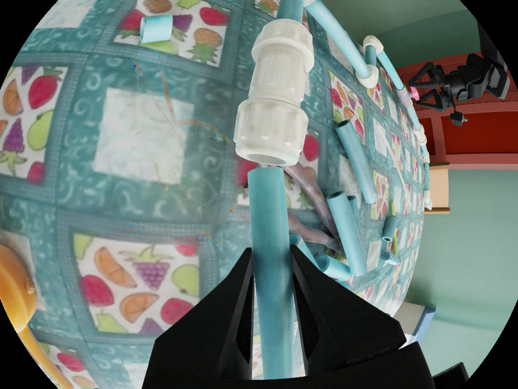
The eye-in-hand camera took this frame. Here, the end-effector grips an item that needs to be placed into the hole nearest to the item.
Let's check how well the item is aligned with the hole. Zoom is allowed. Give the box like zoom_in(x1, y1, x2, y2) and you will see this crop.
zoom_in(180, 130, 390, 340)
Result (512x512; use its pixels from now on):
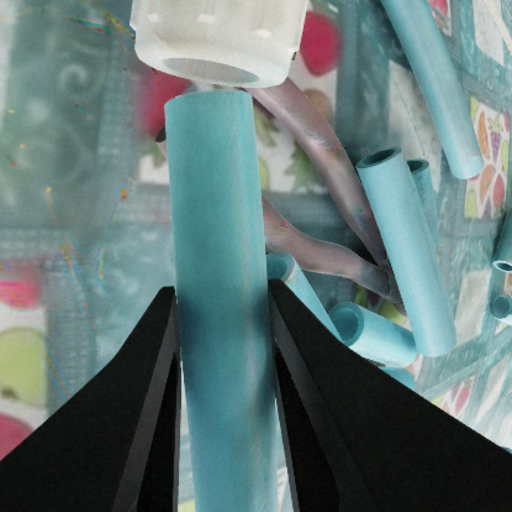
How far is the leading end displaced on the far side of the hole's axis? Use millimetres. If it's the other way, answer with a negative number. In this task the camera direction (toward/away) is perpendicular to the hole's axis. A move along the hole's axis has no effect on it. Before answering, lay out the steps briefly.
Leading end at [207, 98], hole at [210, 71]
Gap along the axis ≈ 5.3 mm
Pushed straight in, it lands at [211, 76]
Its miss has a component of 5.0 px to the far side
Scale that way ≈ 0.81 px/mm
Offset = 5.0 / 0.81 = 6.2 mm
So: 6.2
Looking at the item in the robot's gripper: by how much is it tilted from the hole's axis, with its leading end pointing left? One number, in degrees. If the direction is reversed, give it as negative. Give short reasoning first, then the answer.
Leading end at [207, 98]
50 mm back along its center line: [223, 310]
If it were straight, that would be at [172, 301]
The difference has a component of 50.0 px right
At about 4.2 px/mm, that's 50.0 / 4.2 = 11.9 mm
Its back end leans asin(11.9 / 50) = 14° that way, so its leading end points left
So: 14
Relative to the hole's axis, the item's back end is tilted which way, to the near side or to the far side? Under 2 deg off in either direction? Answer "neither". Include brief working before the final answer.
If it were straight, the item would be seen about 82° from end-on
It's seen about 75° from end-on
Its back end leans 82 - 75 = 7° to the near side, so its leading end points to the far side
So: Near side
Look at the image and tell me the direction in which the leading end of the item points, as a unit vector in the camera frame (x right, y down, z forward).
[-0.07, -0.99, 0.13]
